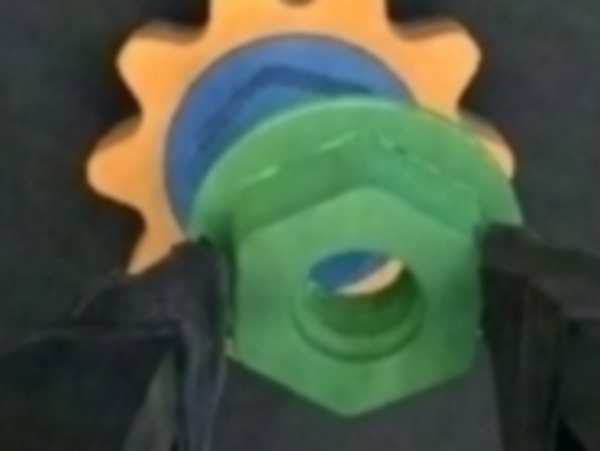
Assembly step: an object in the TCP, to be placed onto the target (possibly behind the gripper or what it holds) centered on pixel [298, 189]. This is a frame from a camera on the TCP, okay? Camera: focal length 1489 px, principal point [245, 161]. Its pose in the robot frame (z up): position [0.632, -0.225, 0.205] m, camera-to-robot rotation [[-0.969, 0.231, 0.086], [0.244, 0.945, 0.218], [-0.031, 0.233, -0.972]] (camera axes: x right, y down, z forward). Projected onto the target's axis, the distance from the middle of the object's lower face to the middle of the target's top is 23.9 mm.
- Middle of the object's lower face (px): [353, 240]
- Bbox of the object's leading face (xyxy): [188, 92, 520, 371]
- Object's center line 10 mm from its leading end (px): [357, 294]
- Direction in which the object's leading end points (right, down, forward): [0.03, -0.49, 0.87]
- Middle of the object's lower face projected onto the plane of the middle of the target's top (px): [345, 183]

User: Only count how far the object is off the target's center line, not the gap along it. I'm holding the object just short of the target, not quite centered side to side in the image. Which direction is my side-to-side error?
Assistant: Rightward.

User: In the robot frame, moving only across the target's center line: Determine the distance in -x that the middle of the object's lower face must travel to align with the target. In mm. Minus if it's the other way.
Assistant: -5.6

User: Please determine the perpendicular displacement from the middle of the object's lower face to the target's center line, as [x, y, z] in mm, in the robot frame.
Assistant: [5.6, -0.6, 0.0]

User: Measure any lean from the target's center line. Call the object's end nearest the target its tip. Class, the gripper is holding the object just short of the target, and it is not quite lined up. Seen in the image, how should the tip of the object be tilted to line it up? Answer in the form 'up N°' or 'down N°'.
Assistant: down 16°

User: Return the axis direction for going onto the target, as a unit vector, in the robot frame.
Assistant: [0.00, 0.00, -1.00]
